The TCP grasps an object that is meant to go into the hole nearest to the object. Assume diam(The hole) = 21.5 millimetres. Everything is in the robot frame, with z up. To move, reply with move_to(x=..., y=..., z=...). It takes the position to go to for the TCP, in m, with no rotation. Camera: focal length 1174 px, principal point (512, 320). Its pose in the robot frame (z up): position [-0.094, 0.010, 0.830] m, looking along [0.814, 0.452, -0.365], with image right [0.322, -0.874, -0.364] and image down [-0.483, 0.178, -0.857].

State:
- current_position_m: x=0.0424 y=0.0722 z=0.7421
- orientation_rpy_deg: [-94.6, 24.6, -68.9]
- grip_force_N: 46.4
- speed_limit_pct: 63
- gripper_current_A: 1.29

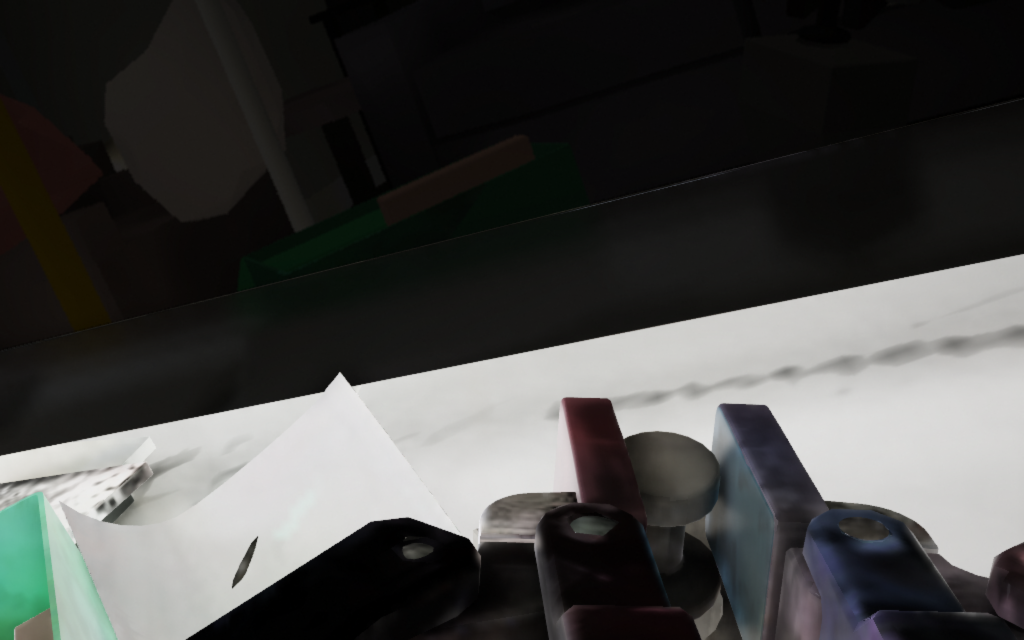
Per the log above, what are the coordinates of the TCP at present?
x=0.0424 y=0.0722 z=0.7421
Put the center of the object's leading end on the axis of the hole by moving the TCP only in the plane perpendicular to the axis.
move_to(x=0.0407, y=0.0722, z=0.7421)
